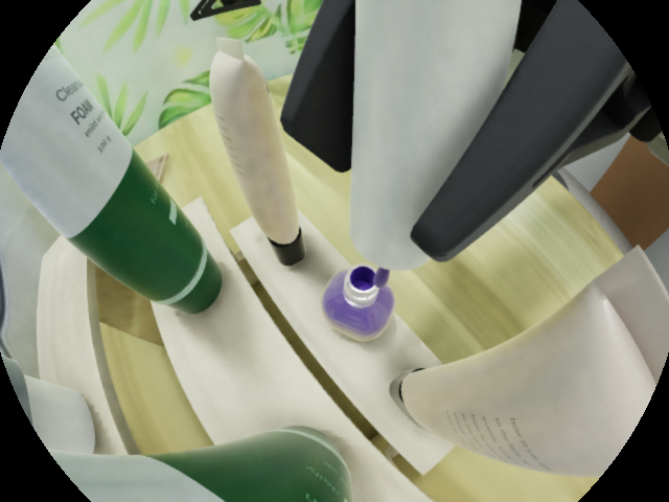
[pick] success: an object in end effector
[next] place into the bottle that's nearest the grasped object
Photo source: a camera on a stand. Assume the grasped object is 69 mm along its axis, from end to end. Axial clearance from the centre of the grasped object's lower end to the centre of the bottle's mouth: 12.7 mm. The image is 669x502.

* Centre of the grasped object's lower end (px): [379, 283]
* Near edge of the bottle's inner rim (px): [359, 289]
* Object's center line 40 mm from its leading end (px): [407, 180]
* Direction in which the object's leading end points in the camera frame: [0.06, 0.48, 0.87]
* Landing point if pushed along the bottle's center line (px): [374, 298]
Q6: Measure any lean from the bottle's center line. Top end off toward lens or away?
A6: toward
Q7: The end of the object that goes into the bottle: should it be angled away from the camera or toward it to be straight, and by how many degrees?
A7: Toward the camera, 2°
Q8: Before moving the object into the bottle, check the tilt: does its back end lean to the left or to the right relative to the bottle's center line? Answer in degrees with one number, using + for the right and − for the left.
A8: -1
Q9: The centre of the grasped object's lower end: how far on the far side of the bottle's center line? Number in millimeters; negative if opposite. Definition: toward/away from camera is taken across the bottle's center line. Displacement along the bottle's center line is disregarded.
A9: -6
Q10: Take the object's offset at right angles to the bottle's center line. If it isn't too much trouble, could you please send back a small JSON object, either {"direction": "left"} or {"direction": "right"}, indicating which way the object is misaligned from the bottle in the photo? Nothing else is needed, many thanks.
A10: {"direction": "right"}
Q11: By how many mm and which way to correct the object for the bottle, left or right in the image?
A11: 6 mm left
